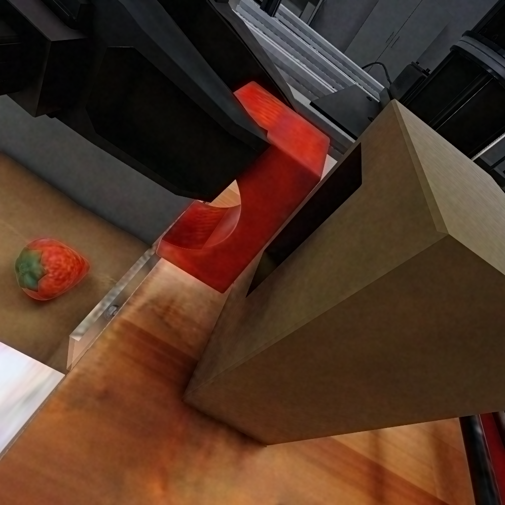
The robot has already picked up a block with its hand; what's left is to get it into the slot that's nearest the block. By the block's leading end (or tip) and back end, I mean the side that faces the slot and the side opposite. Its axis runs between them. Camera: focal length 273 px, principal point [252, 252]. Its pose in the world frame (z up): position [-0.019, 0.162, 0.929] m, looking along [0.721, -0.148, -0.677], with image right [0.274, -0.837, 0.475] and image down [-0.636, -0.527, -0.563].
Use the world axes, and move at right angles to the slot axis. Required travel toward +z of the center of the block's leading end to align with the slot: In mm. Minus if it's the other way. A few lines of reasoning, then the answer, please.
Move toward the bottom of the picture ≈ -4.0 mm, along [-0.57, 0.00, -0.82]
Move away from the viewer ≈ 0.5 mm, along [0.82, 0.00, -0.57]
z: -4.0 × -0.82 + 0.5 × -0.57 = 3.0 mm
So: 3.0

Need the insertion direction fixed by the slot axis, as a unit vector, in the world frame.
[0.00, -1.00, 0.00]

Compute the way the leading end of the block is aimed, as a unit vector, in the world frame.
[-0.01, -1.00, 0.01]

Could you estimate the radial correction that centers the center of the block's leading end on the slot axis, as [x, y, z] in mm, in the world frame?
[2.7, 0.0, 3.0]
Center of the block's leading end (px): [271, 225]
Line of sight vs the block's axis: 82°
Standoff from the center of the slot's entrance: 8.2 mm
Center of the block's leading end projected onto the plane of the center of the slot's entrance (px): [290, 238]
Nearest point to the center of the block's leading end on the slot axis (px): [277, 215]
